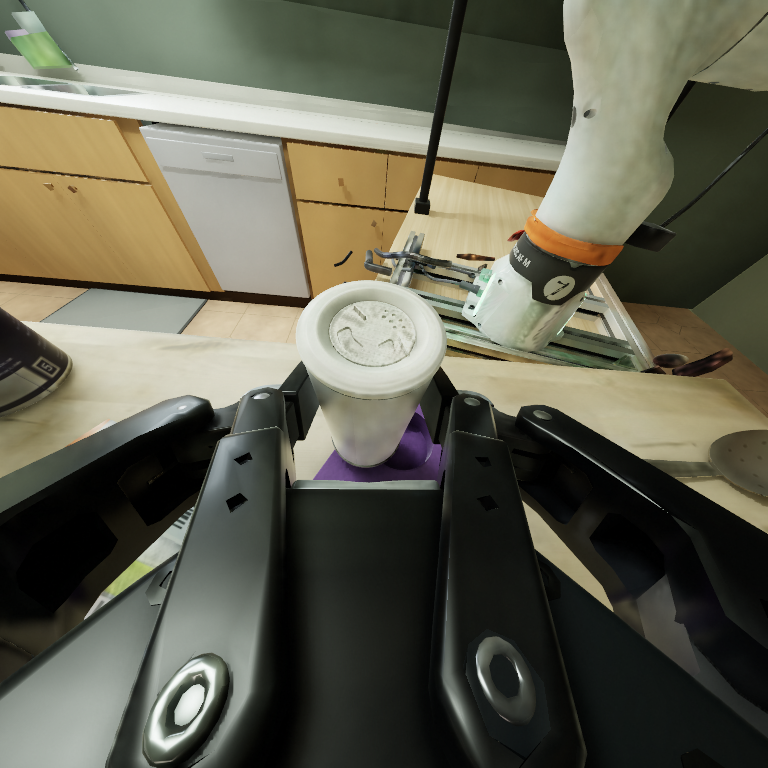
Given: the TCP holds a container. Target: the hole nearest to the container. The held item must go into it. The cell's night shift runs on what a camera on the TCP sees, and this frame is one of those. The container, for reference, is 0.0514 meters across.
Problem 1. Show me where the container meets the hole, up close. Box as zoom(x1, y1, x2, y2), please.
zoom(240, 270, 510, 540)
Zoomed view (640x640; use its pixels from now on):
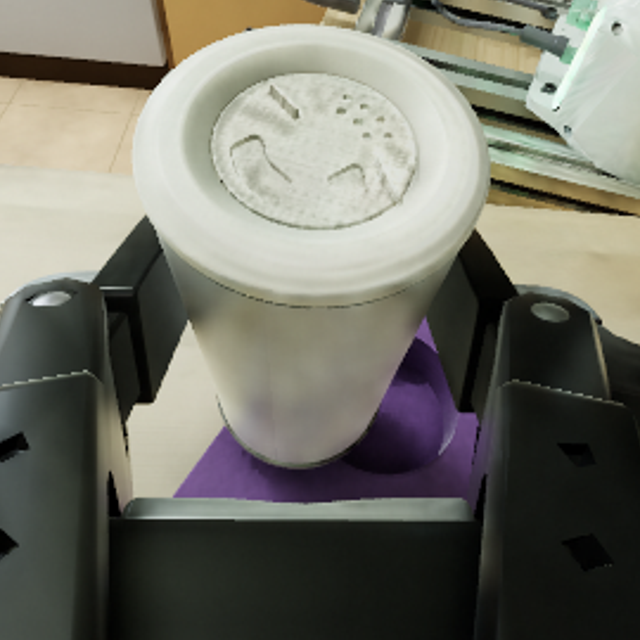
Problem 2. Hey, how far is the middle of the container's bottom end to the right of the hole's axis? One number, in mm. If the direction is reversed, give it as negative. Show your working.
Lower end at (300, 383), hole at (382, 394)
Gap along the axis ≈ 9.9 mm
Pushed straight in, it lands at (299, 396)
Its miss has a component of 80.2 px to the left
Scale that way ≈ 3.02 px/mm
Offset = 80.2 / 3.02 = 26.6 mm
So: -26.6
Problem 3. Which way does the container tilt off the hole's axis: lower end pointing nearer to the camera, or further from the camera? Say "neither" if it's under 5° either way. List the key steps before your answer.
If it were straight, the container would be seen about 25° from end-on
It's seen about 18° from end-on
Its back end leans 25 - 18 = 7° nearer to the camera, so its lower end points further from the camera
So: Further
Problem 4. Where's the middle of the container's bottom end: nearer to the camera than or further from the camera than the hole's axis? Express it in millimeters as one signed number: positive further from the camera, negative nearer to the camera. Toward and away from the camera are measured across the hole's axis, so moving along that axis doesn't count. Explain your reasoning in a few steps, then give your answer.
Lower end at (300, 383), hole at (382, 394)
Gap along the axis ≈ 9.9 mm
Pushed straight in, it lands at (299, 396)
Its miss has a component of 21.7 px nearer to the camera
Scale that way ≈ 2.82 px/mm
Offset = 21.7 / 2.82 = 7.7 mm
So: -7.7
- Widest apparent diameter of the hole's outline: 159 px
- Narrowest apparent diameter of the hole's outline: 144 px
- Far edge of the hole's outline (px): (394, 328)
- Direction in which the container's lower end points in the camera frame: [-0.09, 0.50, 0.86]
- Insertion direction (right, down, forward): [-0.10, 0.59, 0.80]
